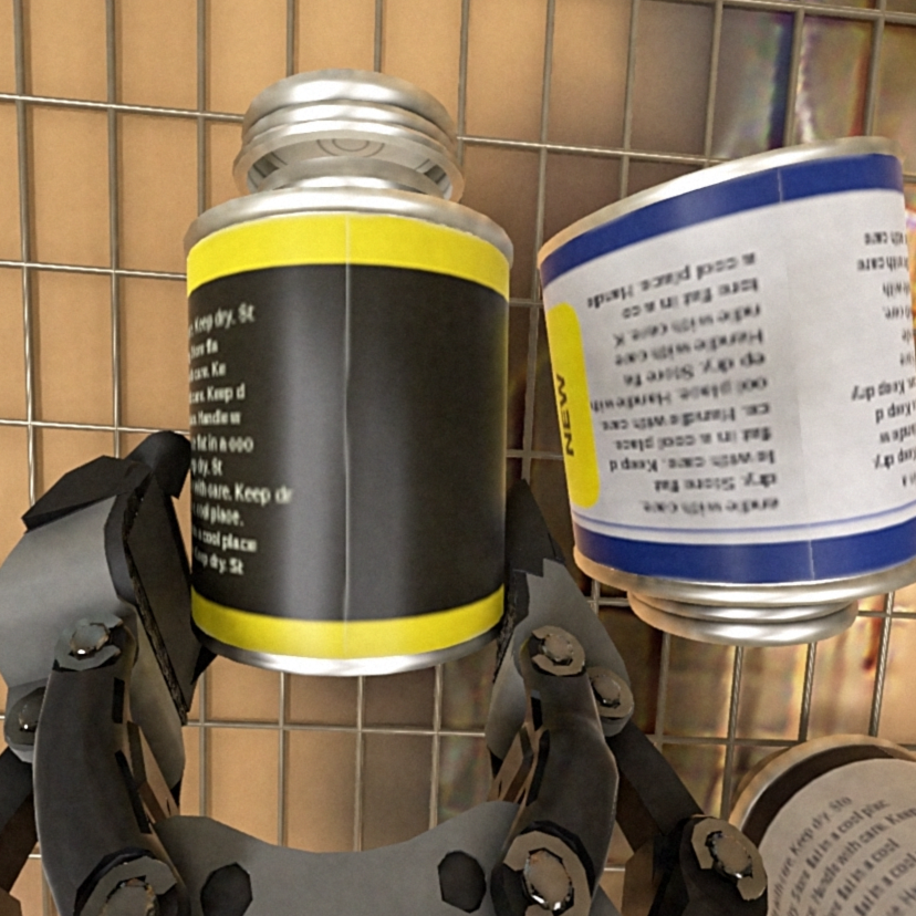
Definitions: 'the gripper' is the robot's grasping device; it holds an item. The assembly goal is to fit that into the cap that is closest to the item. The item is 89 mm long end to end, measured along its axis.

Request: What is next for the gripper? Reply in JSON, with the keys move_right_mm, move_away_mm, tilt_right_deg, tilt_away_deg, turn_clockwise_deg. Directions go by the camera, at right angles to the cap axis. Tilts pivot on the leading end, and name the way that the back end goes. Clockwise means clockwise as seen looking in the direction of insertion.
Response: {"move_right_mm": -0.2, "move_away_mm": 0.1, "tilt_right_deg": 0, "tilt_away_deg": 2, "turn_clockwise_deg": 0}
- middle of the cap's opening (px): (350,192)
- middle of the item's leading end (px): (351,206)
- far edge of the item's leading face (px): (351,241)
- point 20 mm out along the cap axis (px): (349,288)
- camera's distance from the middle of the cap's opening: 12.7 cm
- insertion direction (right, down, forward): [0.01, -1.00, -0.08]
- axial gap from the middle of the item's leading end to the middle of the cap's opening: 3 mm
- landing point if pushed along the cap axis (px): (351,192)
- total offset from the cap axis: 0 mm
